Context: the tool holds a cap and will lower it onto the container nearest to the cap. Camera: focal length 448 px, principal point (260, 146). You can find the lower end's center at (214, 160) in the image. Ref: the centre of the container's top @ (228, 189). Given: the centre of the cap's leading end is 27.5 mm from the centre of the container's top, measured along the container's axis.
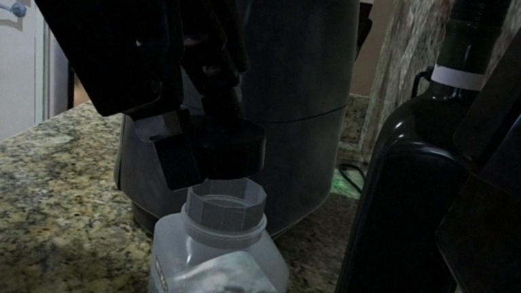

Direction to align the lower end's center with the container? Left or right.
right
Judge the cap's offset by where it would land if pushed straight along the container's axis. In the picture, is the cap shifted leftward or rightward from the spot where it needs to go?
It's shifted leftward.
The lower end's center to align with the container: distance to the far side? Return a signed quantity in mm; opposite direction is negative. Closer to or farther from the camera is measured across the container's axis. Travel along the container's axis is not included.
24
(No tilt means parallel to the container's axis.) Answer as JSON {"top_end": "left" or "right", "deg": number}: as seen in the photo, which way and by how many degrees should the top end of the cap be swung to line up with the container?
{"top_end": "right", "deg": 4}
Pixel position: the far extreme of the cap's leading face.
(217, 144)
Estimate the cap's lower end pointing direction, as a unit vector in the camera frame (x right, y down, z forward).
[-0.10, 0.94, 0.32]
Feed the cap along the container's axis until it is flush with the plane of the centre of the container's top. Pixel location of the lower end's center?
(207, 204)
